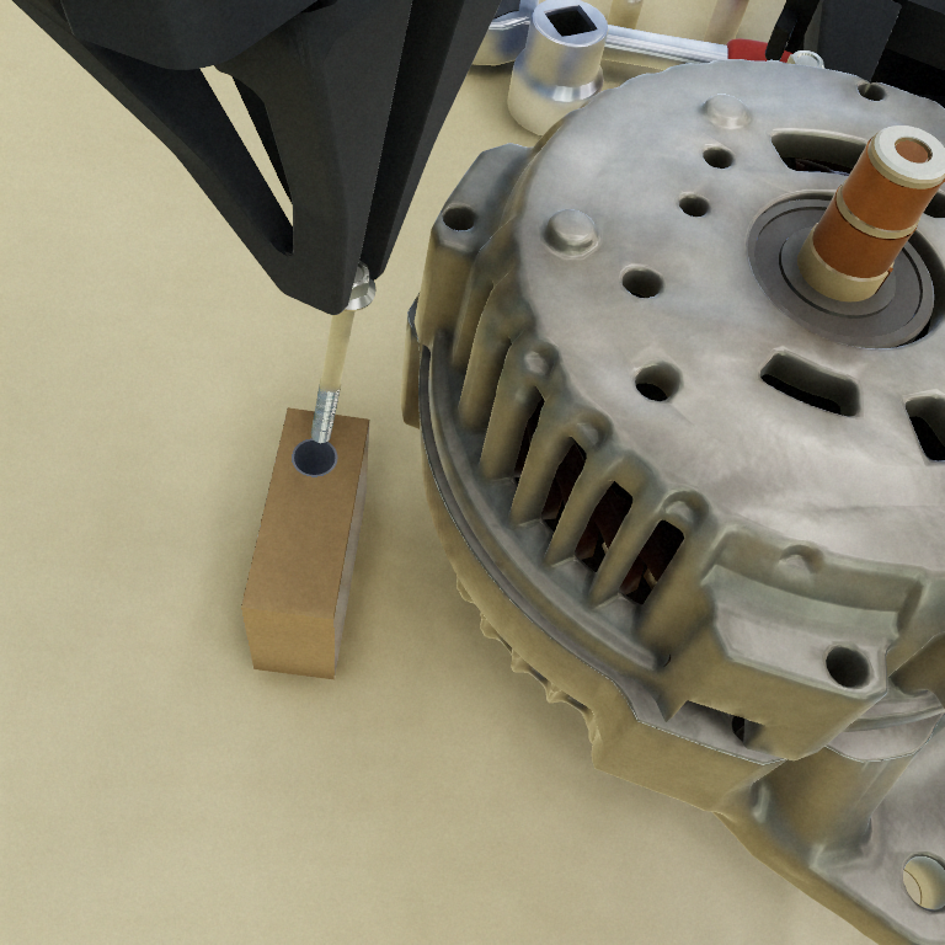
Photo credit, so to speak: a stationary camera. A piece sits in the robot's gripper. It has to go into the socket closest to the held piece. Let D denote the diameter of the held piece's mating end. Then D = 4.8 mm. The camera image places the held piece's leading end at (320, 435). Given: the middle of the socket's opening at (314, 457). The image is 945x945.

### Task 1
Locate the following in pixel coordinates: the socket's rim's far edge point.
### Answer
(314, 440)
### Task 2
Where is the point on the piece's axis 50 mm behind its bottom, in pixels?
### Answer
(343, 314)
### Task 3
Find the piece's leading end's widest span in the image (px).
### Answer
20 px
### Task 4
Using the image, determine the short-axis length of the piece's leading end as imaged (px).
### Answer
17 px
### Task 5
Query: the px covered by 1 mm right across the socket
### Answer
4.2
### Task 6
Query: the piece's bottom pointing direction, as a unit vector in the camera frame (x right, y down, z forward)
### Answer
[-0.22, 0.45, 0.87]
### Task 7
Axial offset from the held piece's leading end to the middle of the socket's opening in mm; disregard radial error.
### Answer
1.4 mm
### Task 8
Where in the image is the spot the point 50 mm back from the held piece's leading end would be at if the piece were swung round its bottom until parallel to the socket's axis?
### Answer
(317, 299)
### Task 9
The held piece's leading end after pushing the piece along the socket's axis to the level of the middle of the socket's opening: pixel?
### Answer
(320, 438)
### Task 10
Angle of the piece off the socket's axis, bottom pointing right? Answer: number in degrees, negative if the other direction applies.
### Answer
-6
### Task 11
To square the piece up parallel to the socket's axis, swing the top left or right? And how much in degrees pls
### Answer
Left, 6°
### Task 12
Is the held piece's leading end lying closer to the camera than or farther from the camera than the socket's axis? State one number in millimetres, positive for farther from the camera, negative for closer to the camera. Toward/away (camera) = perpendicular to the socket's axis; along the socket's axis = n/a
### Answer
5.2
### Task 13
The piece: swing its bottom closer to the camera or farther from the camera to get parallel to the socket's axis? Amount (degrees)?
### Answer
Closer, 4°
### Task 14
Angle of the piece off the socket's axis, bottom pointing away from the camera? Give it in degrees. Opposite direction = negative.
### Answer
4
